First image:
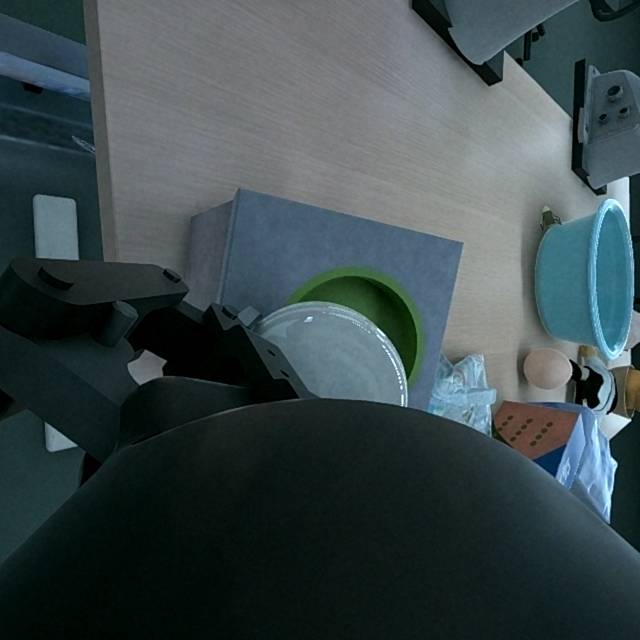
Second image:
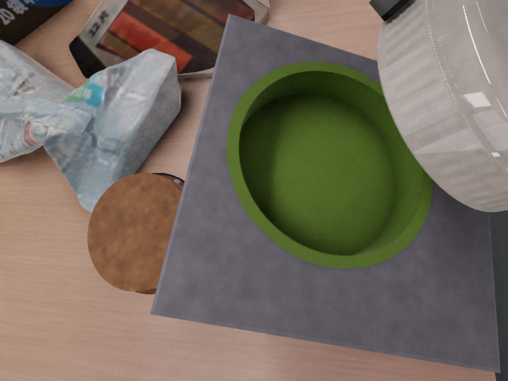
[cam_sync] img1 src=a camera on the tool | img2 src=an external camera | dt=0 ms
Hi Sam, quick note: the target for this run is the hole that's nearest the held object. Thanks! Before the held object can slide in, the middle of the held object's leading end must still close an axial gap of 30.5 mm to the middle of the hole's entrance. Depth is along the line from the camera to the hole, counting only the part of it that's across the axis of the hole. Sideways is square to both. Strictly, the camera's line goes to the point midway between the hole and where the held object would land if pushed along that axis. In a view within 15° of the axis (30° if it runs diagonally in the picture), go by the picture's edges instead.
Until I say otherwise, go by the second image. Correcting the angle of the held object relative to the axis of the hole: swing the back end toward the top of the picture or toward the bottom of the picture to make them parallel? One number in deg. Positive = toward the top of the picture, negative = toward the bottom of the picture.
9
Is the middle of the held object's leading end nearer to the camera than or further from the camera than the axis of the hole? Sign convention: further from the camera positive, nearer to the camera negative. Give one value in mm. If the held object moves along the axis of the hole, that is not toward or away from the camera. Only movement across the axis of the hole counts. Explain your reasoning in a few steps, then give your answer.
The second image: leading end at [458, 102], hole at [336, 155]
The first image: leading end at [315, 384], hole at [351, 349]
Let g be the gap along the axis, d the offset away from the second image's camera, and s the offset downward in the second image
s ≈ 10.4 mm
In the second image it looks 38.0 mm out along the axis: 0.58 g + 0.82 d - 0.06 s = 38.0
In the first image it looks 20.1 mm across the axis (down is positive): 0.93 d - 0.37 s = 20.1
Solving: g = 30.2 mm, d = 25.8 mm
So: 25.8
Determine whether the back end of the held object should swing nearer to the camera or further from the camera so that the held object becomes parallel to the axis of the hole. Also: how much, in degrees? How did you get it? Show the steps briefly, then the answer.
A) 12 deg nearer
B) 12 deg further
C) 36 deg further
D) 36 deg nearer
If it were straight, the held object would be seen about 54° from end-on
It's seen about 66° from end-on
Its back end leans 66 - 54 = 12° further from the camera, so its leading end points nearer to the camera
So: A
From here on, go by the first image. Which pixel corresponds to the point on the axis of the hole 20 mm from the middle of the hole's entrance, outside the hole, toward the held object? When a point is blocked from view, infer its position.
[366, 358]
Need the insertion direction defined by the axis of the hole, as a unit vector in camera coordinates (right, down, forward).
[-0.27, -0.13, 0.95]
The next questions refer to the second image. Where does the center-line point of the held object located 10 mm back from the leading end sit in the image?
[493, 84]
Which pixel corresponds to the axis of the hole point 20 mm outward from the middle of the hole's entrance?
[364, 131]
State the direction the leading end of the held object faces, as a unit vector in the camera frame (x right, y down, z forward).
[-0.45, 0.26, 0.85]
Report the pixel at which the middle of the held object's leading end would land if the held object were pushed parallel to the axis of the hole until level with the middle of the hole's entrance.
[396, 143]
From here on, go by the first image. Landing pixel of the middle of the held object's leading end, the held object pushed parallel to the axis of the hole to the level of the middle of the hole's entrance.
[299, 366]
